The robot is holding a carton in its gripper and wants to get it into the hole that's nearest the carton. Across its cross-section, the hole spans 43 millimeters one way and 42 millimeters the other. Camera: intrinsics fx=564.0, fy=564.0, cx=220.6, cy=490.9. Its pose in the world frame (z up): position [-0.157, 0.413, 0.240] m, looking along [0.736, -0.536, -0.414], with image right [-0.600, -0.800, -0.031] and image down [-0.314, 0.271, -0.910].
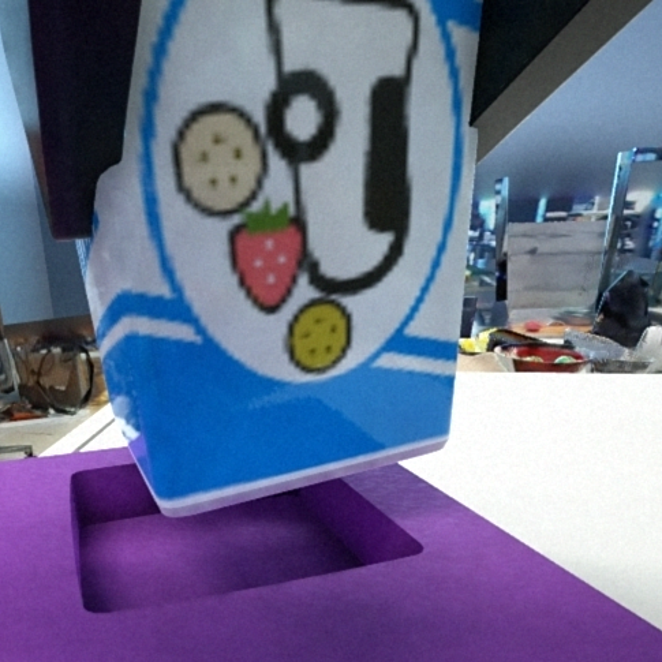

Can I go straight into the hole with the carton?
Not yet. Swing the carton's top 4.2° right and 3.5° to the far side, pivoting on its leading end. Roll it 2.3° clockwise, as seen from its top. Move the carton 0.61 cm left and 0.58 cm to the near side. Then guide it straight in.
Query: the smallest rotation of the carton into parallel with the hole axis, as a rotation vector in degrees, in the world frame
[6, 0, 0]
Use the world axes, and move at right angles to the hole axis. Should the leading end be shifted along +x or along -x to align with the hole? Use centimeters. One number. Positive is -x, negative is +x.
0.08
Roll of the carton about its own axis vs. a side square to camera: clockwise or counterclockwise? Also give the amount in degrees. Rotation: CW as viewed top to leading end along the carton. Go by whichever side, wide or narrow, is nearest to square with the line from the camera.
19.9° counterclockwise
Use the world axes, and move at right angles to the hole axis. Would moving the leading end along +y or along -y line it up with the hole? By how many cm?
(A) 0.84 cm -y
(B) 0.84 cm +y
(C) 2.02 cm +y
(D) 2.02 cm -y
B
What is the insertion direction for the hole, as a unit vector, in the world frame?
[0.00, 0.00, -1.00]
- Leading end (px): (259, 435)
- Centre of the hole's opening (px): (219, 505)
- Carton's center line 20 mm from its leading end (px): (248, 295)
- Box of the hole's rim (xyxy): [66, 442, 434, 621]
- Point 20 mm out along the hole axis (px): (214, 368)
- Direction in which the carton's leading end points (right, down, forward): [0.11, 0.88, 0.47]
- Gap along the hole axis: 0.86 cm
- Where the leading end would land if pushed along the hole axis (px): (259, 488)
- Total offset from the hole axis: 0.85 cm
